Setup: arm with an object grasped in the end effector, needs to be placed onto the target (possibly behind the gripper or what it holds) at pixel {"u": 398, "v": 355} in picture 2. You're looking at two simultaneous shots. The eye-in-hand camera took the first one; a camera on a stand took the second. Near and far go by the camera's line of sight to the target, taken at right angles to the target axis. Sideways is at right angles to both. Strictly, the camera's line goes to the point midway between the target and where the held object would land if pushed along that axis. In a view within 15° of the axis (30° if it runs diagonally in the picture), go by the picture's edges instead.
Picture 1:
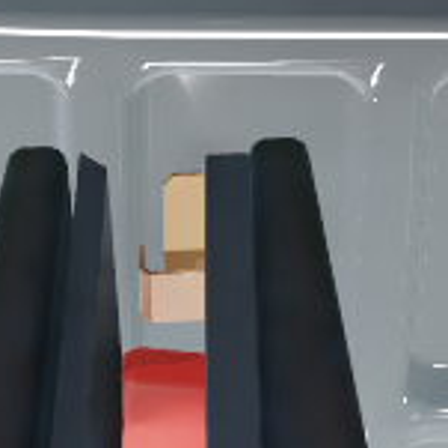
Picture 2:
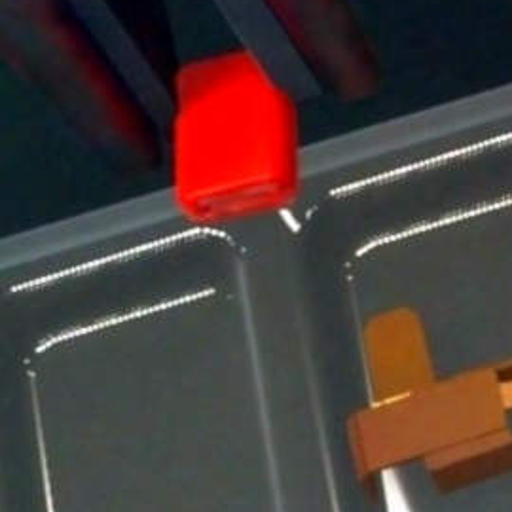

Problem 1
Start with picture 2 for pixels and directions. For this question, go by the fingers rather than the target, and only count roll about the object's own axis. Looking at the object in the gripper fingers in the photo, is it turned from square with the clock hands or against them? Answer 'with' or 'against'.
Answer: with
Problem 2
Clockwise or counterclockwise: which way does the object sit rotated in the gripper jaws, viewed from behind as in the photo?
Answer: Clockwise
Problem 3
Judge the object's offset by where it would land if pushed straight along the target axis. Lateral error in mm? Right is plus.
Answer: -2 mm
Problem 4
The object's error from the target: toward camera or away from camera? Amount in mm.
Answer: Away from camera, 2 mm.
